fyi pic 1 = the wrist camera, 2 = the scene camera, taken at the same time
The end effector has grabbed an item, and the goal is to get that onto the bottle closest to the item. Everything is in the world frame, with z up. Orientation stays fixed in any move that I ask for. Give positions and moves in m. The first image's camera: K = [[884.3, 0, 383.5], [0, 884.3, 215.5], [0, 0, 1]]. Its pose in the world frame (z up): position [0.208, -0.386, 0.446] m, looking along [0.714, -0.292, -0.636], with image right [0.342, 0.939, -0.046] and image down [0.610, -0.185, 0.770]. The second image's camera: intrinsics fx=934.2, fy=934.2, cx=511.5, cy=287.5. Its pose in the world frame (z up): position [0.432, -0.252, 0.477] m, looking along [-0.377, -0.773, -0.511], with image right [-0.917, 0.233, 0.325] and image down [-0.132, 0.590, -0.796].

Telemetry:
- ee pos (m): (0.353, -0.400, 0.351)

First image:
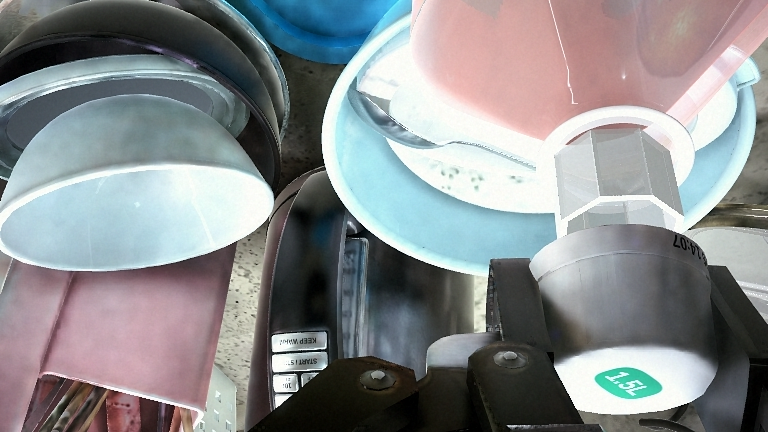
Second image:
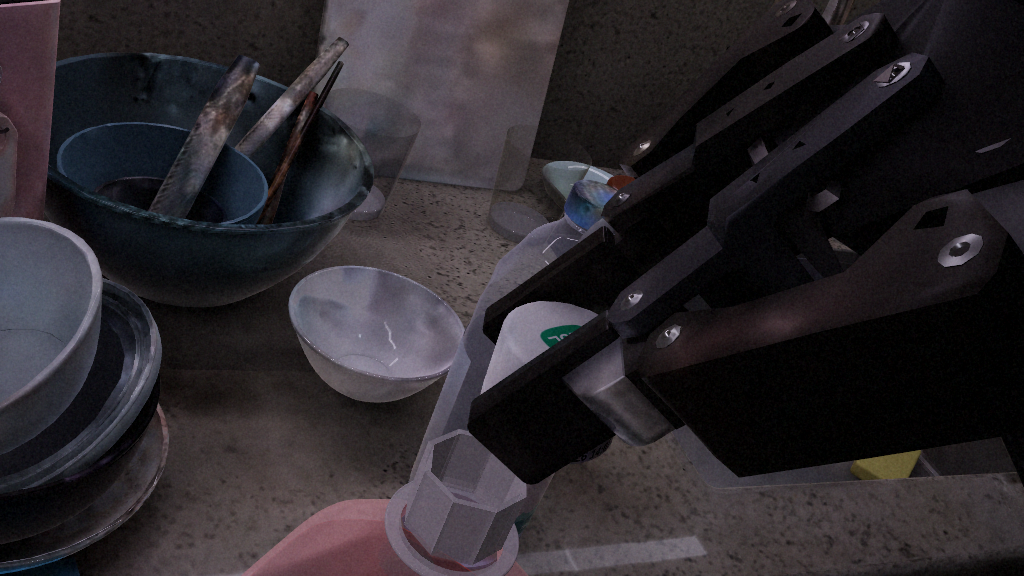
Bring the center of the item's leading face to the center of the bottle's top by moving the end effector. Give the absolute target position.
(0.365, -0.399, 0.334)
